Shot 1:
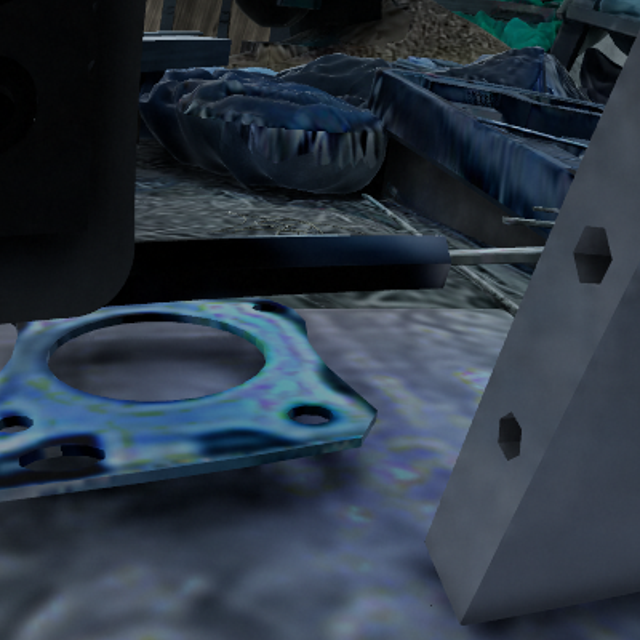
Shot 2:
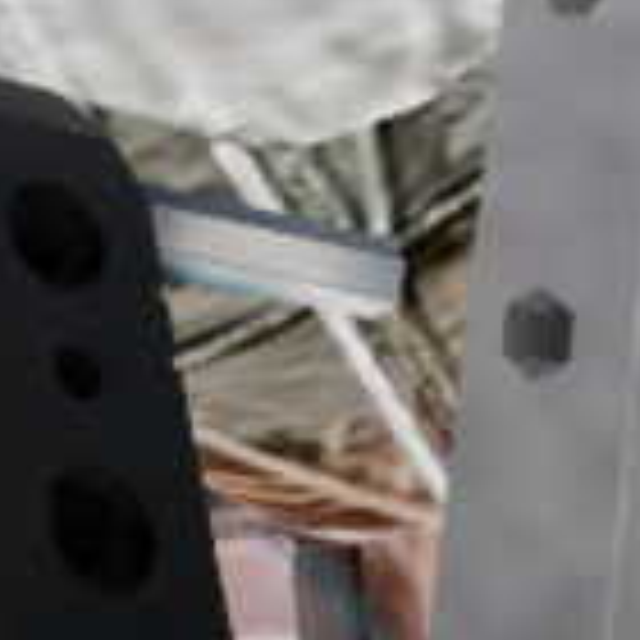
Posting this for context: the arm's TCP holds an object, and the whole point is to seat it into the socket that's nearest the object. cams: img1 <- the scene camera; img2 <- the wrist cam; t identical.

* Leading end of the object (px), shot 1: [437, 261]
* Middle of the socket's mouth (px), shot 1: [592, 256]
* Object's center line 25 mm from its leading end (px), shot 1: [186, 269]
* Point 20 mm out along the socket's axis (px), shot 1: [423, 244]
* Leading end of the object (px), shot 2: [378, 277]
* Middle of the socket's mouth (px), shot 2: [537, 333]
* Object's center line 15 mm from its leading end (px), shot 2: [217, 243]
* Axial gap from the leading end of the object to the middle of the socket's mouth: 18 mm
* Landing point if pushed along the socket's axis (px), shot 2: [538, 310]
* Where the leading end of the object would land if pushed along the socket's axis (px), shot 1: [586, 269]
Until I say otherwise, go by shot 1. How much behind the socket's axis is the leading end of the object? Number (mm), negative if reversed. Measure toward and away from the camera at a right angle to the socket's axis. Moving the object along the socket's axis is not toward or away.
1
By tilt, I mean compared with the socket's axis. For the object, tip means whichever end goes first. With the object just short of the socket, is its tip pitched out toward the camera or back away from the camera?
Back away from the camera
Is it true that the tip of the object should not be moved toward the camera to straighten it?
No
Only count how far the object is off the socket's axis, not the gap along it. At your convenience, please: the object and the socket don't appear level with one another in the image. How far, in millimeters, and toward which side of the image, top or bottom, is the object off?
Toward the bottom, 2 mm
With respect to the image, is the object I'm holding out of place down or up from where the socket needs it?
down
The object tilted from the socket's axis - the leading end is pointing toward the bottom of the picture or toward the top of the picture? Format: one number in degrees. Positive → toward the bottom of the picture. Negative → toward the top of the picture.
-3
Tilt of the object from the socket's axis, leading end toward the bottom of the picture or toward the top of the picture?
Up
